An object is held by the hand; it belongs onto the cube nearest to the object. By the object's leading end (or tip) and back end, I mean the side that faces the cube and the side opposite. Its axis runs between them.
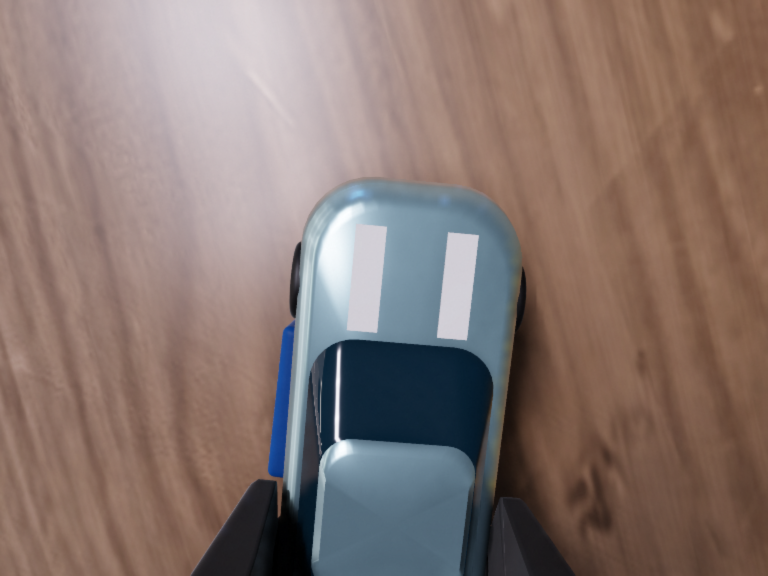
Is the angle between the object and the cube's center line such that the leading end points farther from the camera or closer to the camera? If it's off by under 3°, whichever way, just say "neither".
neither
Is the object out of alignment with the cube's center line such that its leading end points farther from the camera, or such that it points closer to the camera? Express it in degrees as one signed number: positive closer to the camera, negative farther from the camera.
1
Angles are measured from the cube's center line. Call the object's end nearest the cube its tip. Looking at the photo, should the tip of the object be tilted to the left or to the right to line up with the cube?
To the right.
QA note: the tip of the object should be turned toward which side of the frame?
Right
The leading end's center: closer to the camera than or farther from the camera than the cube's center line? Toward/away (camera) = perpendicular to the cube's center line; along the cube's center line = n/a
Closer
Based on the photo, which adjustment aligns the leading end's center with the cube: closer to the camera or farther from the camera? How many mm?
Farther, 1 mm
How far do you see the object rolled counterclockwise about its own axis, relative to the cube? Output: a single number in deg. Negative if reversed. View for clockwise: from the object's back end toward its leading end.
1
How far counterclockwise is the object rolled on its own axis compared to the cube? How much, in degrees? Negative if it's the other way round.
1
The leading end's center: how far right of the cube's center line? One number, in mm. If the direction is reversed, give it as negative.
6
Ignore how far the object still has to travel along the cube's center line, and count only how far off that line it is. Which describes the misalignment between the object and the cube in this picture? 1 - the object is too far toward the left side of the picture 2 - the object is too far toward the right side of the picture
2
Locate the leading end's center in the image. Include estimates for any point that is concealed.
(390, 416)
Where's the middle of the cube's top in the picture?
(351, 413)
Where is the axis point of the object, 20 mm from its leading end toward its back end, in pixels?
(398, 469)
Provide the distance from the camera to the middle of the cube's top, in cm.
10.5 cm
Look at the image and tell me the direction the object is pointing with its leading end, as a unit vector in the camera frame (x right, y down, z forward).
[-0.04, -0.14, 0.99]
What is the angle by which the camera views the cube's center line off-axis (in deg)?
18°
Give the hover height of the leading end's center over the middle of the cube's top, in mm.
2 mm
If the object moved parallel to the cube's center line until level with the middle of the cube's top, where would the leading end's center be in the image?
(390, 411)
